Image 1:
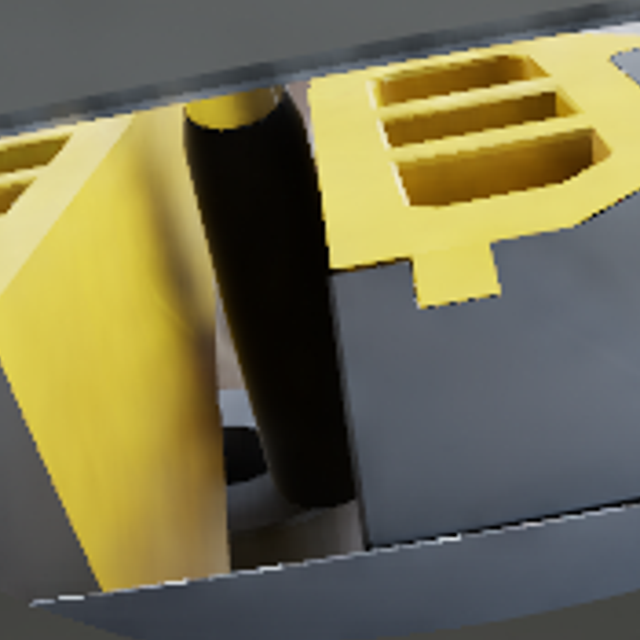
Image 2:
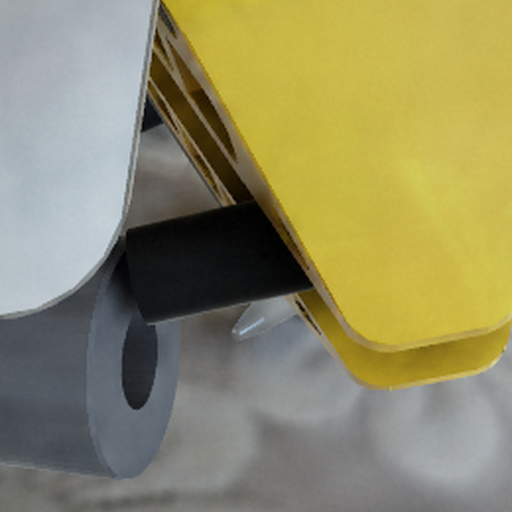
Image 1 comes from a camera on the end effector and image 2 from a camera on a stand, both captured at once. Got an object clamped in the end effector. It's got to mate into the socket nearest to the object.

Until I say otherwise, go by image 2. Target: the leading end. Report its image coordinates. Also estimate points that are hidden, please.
[139, 277]
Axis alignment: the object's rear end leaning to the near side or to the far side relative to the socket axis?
Far side
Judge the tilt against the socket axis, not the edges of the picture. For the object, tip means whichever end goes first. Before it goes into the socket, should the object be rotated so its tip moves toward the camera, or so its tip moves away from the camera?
It should be rotated so its tip moves away from the camera.
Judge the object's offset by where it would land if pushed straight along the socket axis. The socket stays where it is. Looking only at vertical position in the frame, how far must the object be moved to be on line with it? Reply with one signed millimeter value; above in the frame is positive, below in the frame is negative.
-9.2 mm
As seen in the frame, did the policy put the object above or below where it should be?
Above
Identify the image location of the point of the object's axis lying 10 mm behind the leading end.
[230, 256]
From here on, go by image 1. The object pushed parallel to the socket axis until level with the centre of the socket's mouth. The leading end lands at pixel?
[327, 485]
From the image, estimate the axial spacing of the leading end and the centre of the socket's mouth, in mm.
2.2
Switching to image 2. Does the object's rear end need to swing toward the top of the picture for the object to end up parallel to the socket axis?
No
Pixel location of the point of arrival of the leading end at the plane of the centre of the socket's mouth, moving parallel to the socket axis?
[120, 276]
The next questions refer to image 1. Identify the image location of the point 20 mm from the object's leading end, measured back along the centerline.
[283, 298]
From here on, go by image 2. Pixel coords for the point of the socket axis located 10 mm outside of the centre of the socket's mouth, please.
[224, 366]
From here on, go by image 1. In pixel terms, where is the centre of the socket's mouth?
[221, 455]
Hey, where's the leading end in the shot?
[325, 464]
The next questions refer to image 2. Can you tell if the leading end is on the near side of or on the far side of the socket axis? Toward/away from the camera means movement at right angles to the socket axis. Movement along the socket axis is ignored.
Near side
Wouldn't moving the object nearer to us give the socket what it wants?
No
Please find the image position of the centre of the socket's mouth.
[140, 359]
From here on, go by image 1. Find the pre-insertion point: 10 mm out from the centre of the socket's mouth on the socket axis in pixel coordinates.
[210, 360]
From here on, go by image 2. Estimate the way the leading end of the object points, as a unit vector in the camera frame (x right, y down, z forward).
[-0.94, 0.19, 0.29]
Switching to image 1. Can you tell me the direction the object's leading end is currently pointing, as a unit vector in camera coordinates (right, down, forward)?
[0.15, 0.76, 0.63]
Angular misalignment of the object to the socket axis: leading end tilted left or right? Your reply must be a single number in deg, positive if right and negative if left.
7
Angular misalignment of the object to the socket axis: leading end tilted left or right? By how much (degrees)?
7 degrees right
